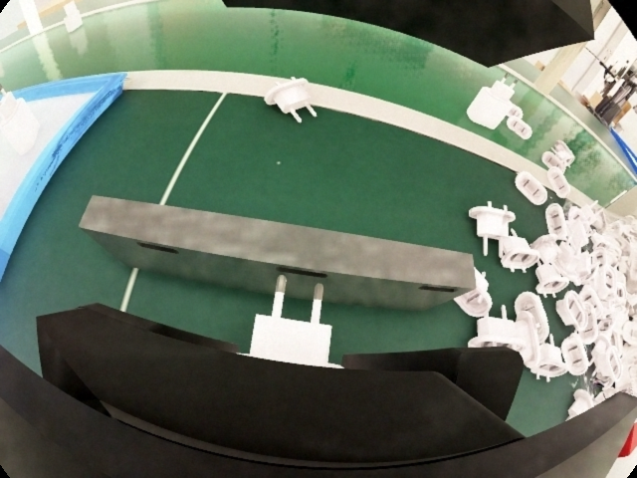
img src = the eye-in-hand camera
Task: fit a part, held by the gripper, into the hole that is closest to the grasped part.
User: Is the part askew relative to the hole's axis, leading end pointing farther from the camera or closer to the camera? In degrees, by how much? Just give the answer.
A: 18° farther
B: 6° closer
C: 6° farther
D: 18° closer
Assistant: B

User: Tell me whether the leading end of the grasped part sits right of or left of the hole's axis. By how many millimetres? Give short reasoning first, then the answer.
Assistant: Leading end at (301,279), hole at (301,272)
Gap along the axis ≈ 3.3 mm
Pushed straight in, it lands at (302,272)
Its miss has a component of 0.9 px right
Scale that way ≈ 2.32 px/mm
Offset = 0.9 / 2.32 = 0.4 mm
So: right, 0.4 mm

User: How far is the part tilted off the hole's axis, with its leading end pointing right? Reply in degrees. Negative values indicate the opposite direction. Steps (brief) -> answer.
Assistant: Leading end at (301,279)
30 mm back along its center line: (292,349)
If it were straight, that would be at (293,350)
The difference has a component of 1.4 px left
At about 2.47 px/mm, that's 1.4 / 2.47 = 0.6 mm
Its rear end leans asin(0.6 / 30) = 1° that way, so its leading end points right
So: 1

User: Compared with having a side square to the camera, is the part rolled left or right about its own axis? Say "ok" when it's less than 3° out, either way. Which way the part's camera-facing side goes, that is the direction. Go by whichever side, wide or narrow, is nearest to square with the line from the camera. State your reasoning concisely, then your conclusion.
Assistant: Across its leading end, its midline runs from (278,274) to (322,284)
Square to the camera, that would run from (277,276) to (325,283)
So it's rolled about 23° right
So: right

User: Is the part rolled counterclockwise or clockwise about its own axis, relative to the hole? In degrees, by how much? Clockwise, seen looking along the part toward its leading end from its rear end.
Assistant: clockwise, 19°

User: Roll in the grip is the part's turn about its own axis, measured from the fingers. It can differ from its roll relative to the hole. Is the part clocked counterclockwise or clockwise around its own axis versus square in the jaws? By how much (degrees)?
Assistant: clockwise, 20°
